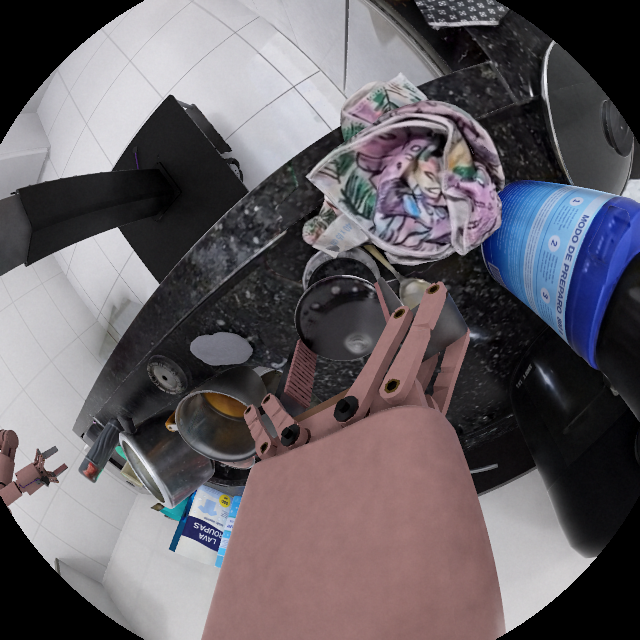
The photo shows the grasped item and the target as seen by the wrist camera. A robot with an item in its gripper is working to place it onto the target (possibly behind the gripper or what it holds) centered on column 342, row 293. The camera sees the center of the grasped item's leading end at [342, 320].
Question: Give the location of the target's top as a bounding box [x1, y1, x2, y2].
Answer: [307, 259, 378, 324]
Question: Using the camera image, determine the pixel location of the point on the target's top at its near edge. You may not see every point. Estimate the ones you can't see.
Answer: [342, 258]
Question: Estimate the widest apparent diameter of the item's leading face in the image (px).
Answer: 95 px
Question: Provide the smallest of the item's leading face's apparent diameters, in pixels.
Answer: 83 px
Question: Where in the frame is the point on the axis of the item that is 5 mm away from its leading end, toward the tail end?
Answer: [342, 323]
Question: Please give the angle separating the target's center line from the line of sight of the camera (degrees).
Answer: 24°
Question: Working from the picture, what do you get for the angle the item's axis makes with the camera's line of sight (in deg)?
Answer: 29°
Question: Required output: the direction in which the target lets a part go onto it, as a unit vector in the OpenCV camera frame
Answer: [0.08, -0.50, 0.86]
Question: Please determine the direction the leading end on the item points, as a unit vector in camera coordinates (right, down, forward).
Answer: [0.06, -0.49, 0.87]
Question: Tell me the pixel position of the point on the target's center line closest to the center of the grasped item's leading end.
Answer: [342, 327]
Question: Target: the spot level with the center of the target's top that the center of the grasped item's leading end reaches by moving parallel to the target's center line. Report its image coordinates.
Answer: [342, 287]
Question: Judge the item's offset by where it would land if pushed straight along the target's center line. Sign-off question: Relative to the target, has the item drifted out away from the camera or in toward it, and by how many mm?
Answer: In toward the camera, 6.3 mm
